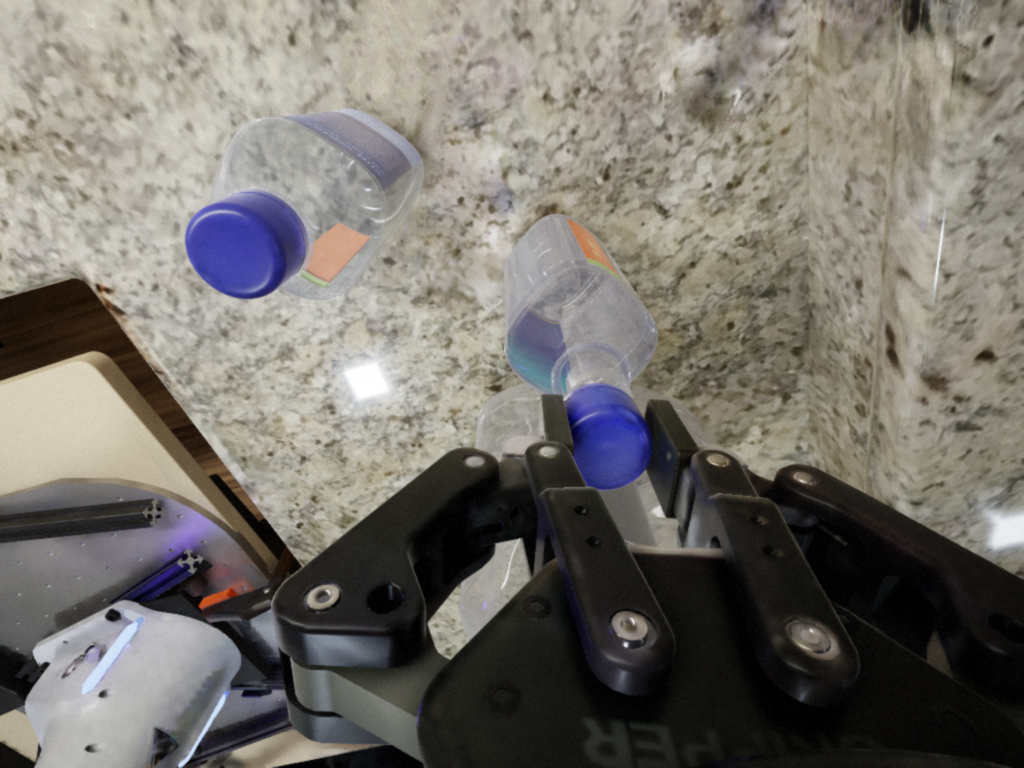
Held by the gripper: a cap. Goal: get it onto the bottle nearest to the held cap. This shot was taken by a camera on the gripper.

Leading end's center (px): (596, 423)
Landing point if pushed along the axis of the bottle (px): (591, 405)
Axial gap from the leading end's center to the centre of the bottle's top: 11.7 mm
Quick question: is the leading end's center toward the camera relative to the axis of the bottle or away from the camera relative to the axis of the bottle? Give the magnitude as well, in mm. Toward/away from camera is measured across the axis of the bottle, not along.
0.1 mm away
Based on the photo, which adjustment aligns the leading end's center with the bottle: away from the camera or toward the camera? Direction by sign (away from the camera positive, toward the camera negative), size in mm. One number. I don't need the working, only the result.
-0.1
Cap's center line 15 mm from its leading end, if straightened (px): (603, 449)
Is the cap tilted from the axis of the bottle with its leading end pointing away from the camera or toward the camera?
Away
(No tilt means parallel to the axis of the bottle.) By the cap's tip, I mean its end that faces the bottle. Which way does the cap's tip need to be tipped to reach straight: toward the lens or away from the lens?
Toward the lens, by 12°.
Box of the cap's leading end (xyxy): [553, 382, 639, 462]
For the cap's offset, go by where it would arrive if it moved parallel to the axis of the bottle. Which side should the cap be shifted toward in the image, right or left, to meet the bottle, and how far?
Right, 3.1 mm
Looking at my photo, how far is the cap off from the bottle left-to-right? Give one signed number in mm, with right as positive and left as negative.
-3.1 mm
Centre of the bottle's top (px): (599, 403)
